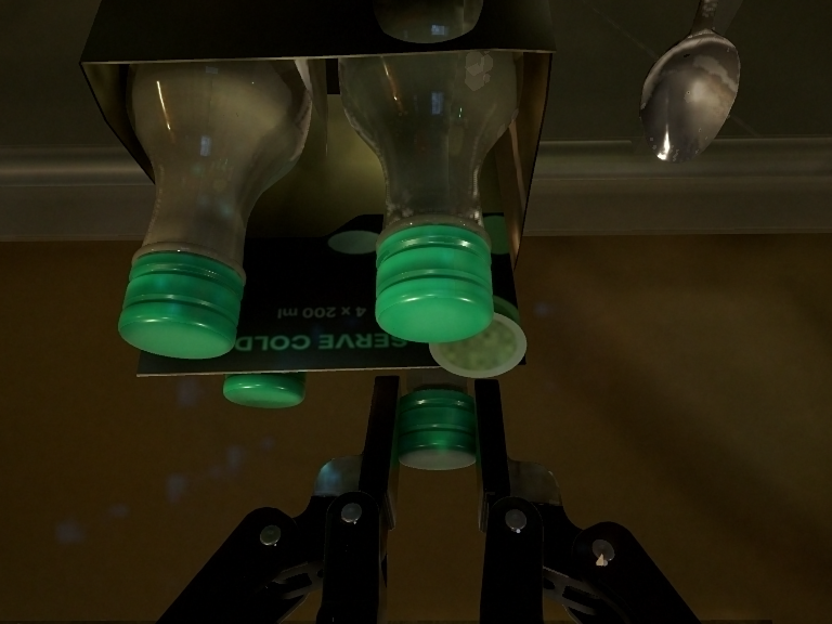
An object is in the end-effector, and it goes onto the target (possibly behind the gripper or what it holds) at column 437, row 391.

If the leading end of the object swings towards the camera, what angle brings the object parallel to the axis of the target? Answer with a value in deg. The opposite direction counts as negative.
7.1

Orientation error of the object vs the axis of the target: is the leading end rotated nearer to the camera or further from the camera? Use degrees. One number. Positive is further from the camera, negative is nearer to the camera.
7.1

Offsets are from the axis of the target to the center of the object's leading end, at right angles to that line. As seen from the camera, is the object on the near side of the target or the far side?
near

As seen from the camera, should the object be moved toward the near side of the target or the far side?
far

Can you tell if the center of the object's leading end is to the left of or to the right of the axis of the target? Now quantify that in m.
0.000 m

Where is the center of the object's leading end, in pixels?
(437, 404)

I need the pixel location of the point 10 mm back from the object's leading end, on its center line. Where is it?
(436, 436)

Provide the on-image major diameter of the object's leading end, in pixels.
83

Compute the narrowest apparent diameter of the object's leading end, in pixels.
31

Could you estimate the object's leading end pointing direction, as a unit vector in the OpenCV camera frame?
[0.03, -0.85, 0.52]

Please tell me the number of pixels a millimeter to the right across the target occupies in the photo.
3.1

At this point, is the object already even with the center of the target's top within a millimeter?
No

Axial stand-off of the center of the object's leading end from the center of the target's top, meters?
0.005 m

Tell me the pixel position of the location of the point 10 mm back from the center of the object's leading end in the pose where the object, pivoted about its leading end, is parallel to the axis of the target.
(437, 437)

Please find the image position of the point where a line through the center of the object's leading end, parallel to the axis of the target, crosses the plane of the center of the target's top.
(436, 388)
